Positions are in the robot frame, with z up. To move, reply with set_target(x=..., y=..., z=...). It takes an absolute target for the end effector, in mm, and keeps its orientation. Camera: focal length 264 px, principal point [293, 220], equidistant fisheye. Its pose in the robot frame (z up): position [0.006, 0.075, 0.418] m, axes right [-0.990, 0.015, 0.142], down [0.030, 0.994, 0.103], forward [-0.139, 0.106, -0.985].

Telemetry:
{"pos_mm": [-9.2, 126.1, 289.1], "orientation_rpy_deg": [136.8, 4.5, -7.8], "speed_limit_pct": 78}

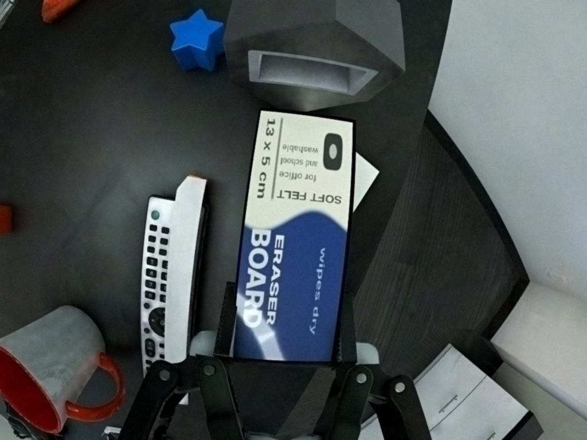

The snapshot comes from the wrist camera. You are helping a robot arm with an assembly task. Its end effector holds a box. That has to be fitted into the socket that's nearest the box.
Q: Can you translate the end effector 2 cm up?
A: set_target(x=-9.2, y=126.1, z=309.1)
